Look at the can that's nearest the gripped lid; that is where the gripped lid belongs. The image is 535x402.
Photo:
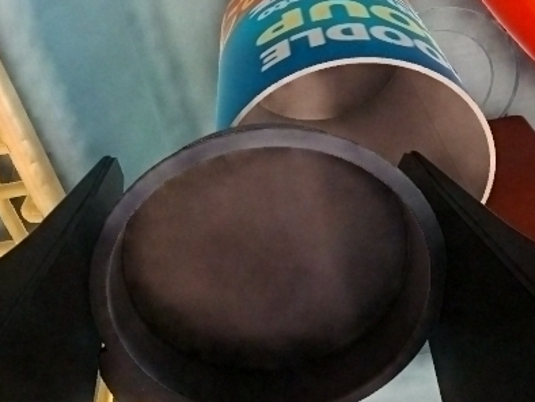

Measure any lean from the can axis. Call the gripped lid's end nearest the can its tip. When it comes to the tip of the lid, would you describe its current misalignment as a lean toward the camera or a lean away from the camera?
Away

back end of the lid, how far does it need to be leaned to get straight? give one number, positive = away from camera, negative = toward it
+9°

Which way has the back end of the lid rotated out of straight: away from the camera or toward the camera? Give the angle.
Toward the camera, 9°

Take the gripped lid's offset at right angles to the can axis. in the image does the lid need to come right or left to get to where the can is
right

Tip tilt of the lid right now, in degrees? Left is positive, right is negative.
+3°

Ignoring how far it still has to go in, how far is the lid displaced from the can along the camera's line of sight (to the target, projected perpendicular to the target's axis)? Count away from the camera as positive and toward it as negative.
+3.1 mm

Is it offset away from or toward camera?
Away

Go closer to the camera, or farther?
Closer.
